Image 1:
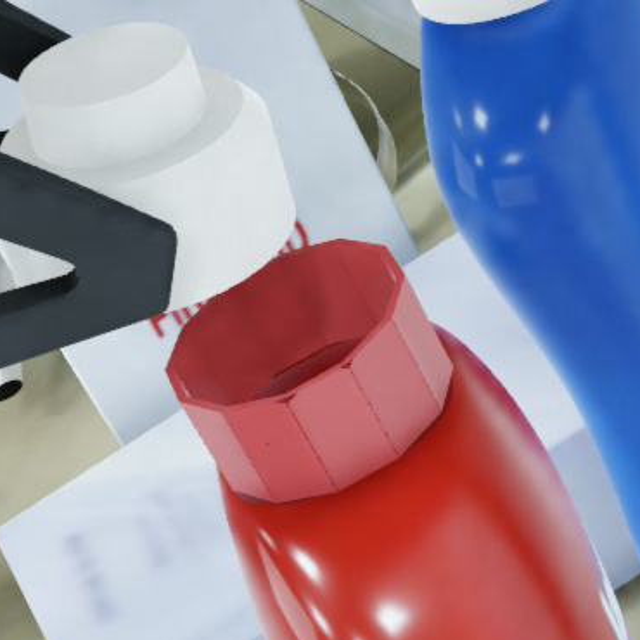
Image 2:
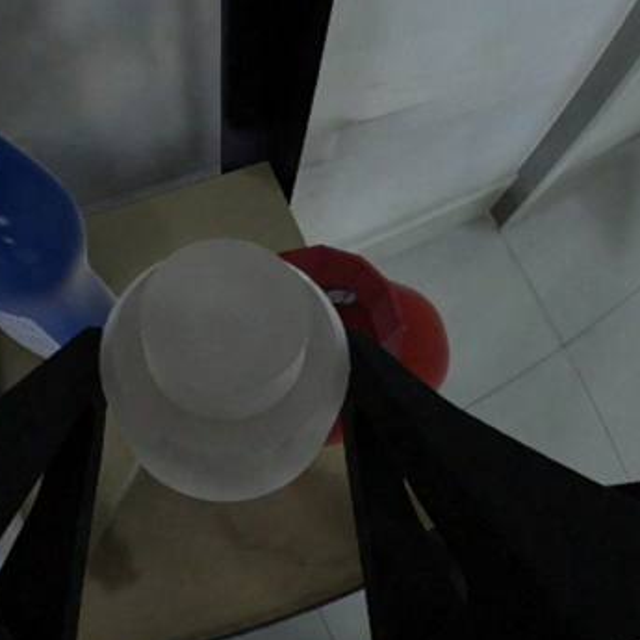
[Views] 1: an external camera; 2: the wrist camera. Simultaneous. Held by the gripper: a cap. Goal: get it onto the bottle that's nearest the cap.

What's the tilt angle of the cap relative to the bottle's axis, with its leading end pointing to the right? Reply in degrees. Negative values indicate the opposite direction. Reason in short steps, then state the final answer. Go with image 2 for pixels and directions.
Leading end at (224, 388)
30 mm back along its center line: (223, 320)
If it were straight, that would be at (224, 359)
The difference has a component of 1.6 px to the left
At about 6.57 px/mm, that's 1.6 / 6.57 = 0.2 mm
Its back end leans asin(0.2 / 30) = 0° that way
Answer: 0

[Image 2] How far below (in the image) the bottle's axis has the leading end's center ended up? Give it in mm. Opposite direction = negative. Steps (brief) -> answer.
Leading end at (224, 388), bottle at (321, 324)
Gap along the axis ≈ 10.2 mm
Pushed straight on, it lands at (224, 395)
Its miss has a component of 70.6 px toward the bottom of the picture
Scale that way ≈ 4.26 px/mm
Offset = 70.6 / 4.26 = 16.6 mm
Answer: 16.6

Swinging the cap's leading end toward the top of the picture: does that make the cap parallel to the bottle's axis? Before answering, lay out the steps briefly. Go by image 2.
Leading end at (224, 388)
30 mm back along its center line: (223, 320)
If it were straight, that would be at (224, 359)
The difference has a component of 40.9 px toward the top of the picture
At about 6.22 px/mm, that's 40.9 / 6.22 = 6.6 mm
Its back end leans asin(6.6 / 30) = 13° that way, so its leading end points toward the bottom of the picture
Answer: Yes

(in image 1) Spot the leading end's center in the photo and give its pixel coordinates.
(154, 242)

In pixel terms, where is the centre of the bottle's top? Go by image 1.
(282, 322)

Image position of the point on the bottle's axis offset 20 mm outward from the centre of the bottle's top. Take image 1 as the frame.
(227, 223)

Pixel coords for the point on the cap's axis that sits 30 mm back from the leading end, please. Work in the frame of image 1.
(107, 81)

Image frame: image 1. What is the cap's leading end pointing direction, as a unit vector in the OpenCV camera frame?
[0.25, 0.80, 0.55]

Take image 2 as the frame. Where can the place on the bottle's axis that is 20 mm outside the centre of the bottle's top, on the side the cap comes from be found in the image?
(337, 297)

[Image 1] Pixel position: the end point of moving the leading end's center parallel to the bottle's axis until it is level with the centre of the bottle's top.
(181, 289)
